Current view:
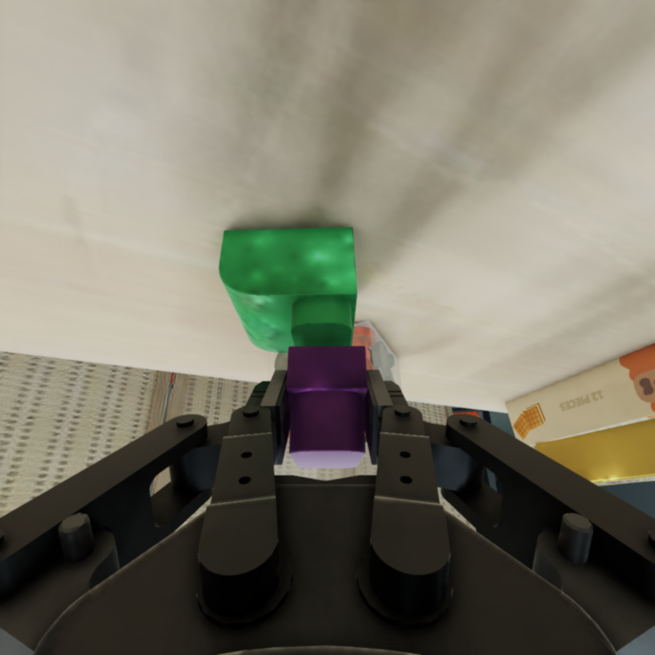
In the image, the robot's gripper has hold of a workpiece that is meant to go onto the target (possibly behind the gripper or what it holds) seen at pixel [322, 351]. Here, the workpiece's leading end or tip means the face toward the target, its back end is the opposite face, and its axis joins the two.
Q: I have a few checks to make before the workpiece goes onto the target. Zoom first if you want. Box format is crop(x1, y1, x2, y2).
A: crop(230, 240, 470, 480)
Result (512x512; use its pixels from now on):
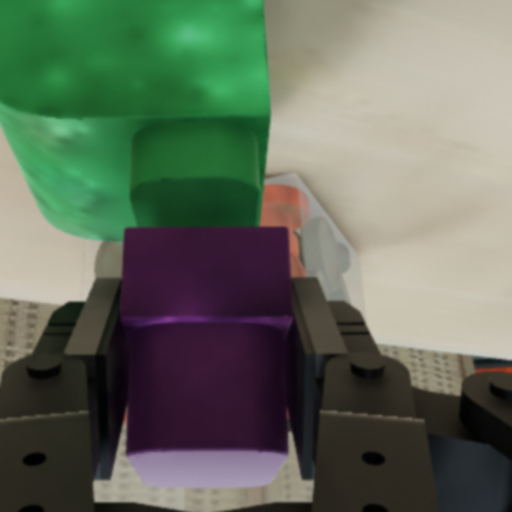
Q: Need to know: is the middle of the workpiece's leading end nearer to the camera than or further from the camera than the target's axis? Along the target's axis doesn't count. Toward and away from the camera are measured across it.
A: nearer
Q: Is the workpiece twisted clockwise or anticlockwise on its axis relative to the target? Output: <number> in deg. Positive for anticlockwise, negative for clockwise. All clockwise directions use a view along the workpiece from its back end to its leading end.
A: -1
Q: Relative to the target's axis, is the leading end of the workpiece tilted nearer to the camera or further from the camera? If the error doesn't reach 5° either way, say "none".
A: none
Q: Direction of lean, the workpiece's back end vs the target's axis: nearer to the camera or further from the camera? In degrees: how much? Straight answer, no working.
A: further, 1°
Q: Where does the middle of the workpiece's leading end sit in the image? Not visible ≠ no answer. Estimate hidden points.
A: [206, 283]
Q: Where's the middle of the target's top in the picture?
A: [197, 239]
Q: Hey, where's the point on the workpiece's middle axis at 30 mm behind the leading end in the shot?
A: [207, 424]
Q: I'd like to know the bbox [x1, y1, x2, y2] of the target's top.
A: [128, 178, 260, 284]
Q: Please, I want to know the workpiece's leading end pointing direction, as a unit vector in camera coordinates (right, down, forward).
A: [-0.01, -0.89, 0.45]
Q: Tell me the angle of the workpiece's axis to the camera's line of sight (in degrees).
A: 71°
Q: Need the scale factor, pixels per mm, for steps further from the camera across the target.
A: 1.8
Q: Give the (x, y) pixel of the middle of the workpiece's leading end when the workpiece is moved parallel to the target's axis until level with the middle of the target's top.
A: [205, 233]
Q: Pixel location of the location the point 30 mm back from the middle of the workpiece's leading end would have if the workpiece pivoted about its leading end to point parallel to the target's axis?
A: [209, 423]
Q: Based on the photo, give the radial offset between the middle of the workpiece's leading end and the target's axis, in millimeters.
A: 3.5 mm
